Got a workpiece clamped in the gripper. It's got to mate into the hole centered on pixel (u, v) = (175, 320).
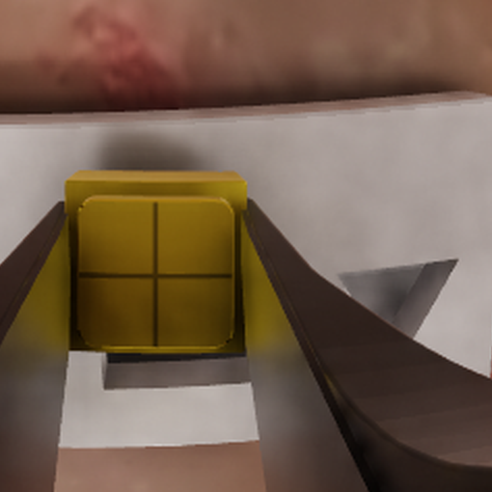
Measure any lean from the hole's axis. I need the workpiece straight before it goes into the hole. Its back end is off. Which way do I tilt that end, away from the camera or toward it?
Away from the camera.
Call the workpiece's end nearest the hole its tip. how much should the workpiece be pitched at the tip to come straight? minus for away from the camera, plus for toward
+5°
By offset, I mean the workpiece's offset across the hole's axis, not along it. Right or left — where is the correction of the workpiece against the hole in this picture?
Right
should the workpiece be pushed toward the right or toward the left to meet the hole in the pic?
toward the right
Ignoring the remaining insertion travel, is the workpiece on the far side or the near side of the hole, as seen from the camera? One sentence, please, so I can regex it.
It is on the near side.
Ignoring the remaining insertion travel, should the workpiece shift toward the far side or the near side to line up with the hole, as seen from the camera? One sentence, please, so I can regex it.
It should shift toward the far side.
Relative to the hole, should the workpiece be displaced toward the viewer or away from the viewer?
Away from the viewer
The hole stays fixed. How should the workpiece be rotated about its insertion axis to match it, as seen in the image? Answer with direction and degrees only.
counterclockwise 3 degrees
